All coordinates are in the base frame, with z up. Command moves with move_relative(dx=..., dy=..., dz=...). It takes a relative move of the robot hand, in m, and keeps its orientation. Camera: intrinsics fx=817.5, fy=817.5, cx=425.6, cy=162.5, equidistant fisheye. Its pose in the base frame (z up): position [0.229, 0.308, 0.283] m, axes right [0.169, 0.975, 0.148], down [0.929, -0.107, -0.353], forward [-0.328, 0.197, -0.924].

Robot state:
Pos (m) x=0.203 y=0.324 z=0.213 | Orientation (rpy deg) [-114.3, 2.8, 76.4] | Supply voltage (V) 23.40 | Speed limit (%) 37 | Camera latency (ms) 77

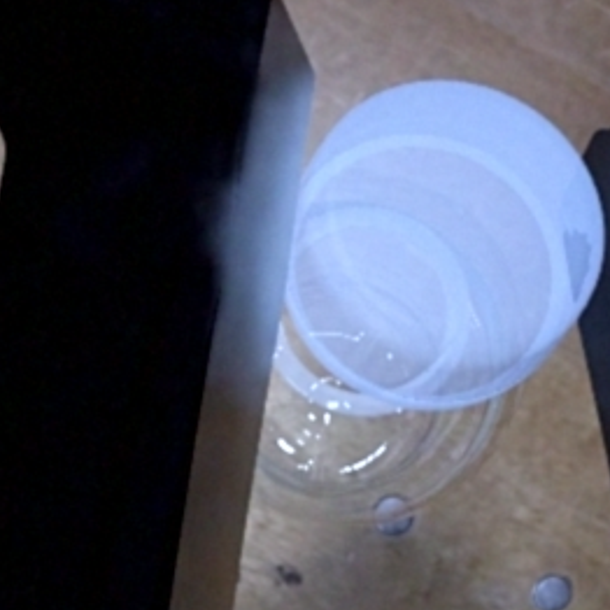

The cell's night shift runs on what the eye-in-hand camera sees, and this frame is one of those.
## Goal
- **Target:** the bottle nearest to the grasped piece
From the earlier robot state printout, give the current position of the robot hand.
x=0.203 y=0.324 z=0.213

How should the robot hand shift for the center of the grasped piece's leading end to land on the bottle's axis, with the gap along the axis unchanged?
move_relative(dx=-0.003, dy=-0.003, dz=0.000)

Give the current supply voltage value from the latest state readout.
23.40 V
